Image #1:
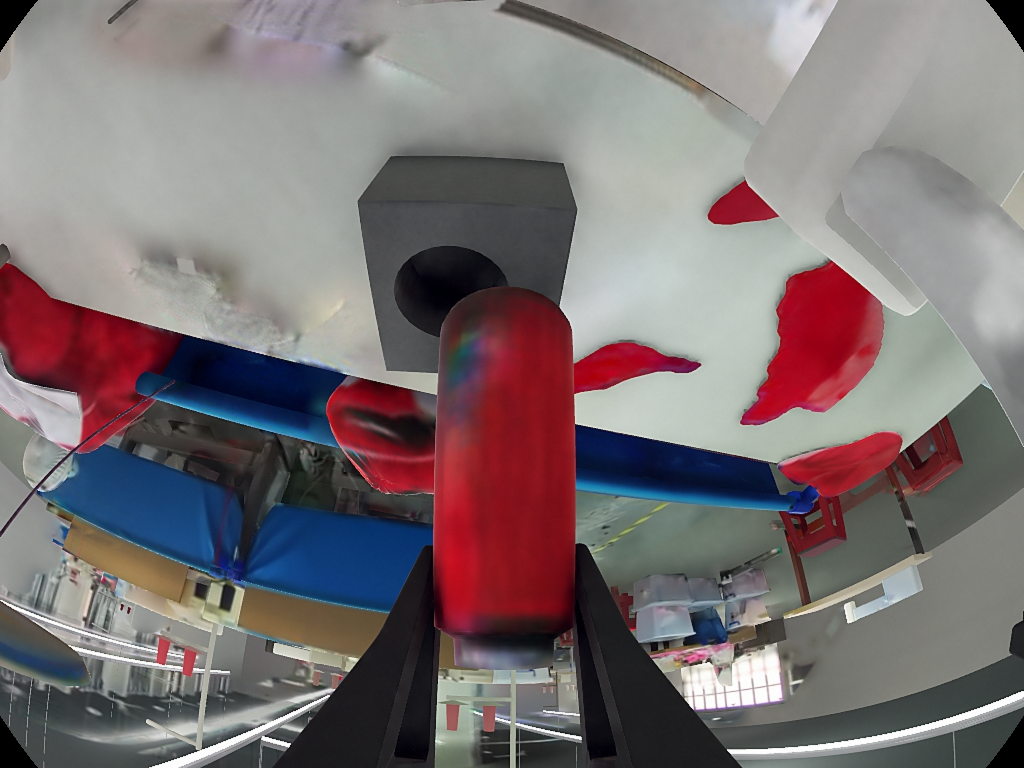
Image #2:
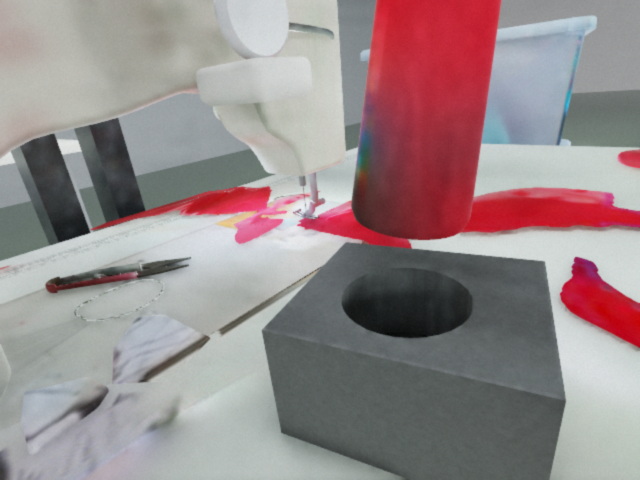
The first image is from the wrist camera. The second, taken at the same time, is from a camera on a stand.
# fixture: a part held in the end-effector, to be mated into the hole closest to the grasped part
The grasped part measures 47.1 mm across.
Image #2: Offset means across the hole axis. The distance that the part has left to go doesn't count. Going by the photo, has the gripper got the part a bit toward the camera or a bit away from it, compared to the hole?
A bit away from the camera, 23.1 mm.

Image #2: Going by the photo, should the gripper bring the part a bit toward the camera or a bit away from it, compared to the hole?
A bit toward the camera, 23.1 mm.

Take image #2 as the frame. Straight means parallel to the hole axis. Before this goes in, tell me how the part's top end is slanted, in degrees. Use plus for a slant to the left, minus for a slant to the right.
-7°

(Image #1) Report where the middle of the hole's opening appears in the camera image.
[451, 296]

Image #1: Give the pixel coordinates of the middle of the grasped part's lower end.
[506, 330]

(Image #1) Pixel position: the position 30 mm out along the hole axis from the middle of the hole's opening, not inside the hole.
[442, 346]

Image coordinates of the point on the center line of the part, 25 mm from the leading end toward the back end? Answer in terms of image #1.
[505, 388]

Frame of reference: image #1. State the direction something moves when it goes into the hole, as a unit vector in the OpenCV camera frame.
[0.00, -0.76, 0.65]

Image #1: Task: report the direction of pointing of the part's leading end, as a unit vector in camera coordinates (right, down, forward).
[0.00, -0.83, 0.55]

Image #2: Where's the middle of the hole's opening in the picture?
[405, 297]

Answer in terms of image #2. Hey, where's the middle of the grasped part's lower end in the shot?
[407, 217]

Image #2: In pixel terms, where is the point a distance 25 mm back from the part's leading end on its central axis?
[415, 156]

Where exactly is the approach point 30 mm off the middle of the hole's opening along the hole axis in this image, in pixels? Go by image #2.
[404, 224]

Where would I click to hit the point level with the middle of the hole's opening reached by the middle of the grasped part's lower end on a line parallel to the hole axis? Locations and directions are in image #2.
[408, 269]

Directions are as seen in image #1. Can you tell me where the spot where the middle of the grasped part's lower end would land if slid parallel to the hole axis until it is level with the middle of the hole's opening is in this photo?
[507, 291]
